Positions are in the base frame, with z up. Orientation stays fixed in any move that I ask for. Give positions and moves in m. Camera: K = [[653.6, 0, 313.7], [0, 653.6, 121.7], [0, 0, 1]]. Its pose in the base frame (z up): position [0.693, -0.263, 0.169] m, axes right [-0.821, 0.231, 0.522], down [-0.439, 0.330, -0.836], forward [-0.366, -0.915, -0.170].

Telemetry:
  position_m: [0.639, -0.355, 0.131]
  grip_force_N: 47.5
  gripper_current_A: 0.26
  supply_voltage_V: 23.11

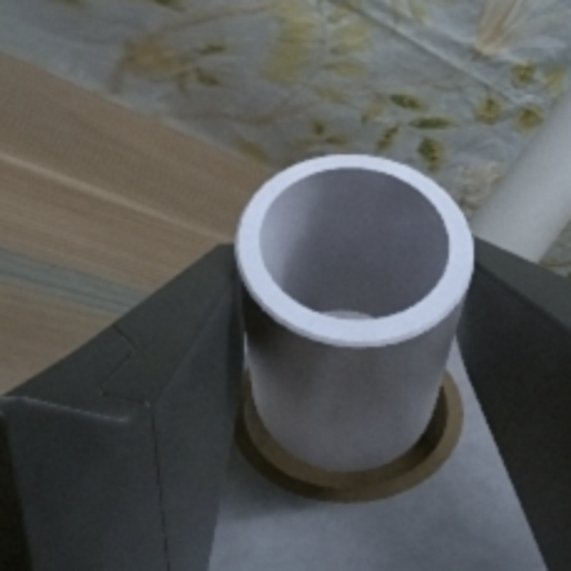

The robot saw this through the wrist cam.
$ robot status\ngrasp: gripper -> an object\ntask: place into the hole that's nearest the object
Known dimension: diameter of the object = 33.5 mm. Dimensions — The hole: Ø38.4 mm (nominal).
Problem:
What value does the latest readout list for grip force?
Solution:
47.5 N
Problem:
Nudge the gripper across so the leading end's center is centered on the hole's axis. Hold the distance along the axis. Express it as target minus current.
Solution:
[-0.001, -0.003, 0.000]
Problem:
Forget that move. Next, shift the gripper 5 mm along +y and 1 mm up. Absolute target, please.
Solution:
[0.639, -0.350, 0.132]
